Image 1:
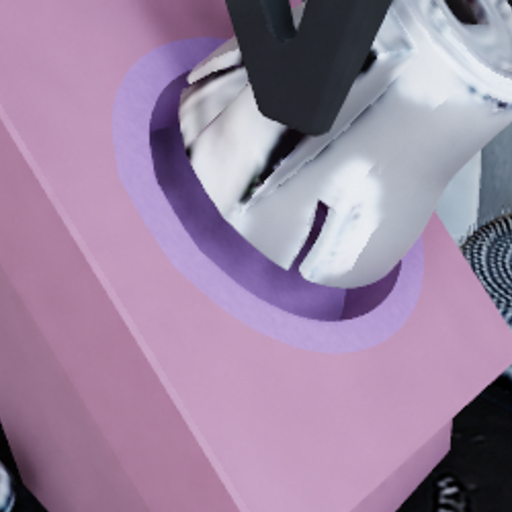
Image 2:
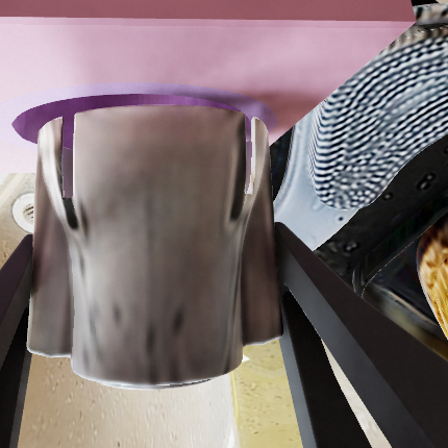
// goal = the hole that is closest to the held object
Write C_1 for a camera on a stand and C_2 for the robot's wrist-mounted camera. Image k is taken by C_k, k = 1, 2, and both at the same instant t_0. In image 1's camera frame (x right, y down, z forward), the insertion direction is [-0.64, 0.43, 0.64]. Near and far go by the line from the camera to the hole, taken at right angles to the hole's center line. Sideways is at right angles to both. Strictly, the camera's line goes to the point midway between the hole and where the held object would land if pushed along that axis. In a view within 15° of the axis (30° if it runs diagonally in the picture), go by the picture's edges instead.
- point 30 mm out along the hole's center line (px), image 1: (371, 109)
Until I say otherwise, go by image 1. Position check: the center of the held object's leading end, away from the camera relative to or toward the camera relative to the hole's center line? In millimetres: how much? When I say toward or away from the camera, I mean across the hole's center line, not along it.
away, 6.5 mm
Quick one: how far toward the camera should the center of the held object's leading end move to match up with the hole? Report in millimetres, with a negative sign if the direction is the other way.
6.5
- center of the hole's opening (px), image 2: (134, 132)
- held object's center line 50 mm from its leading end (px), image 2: (161, 336)
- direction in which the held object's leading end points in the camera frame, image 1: [-0.66, 0.42, 0.62]
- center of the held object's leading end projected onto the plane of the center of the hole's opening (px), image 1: (301, 170)
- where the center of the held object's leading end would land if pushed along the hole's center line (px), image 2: (153, 129)
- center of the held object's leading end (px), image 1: (305, 166)
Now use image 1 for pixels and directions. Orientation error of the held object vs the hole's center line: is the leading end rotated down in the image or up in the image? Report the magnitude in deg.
up, 1°
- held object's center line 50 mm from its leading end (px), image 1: (451, 29)
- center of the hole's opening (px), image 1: (293, 186)
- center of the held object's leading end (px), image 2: (154, 134)
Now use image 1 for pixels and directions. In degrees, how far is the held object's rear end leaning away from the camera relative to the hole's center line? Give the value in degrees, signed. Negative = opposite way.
1
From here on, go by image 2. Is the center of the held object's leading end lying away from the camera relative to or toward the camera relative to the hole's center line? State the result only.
toward
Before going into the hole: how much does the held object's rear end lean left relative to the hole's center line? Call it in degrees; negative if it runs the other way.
-1
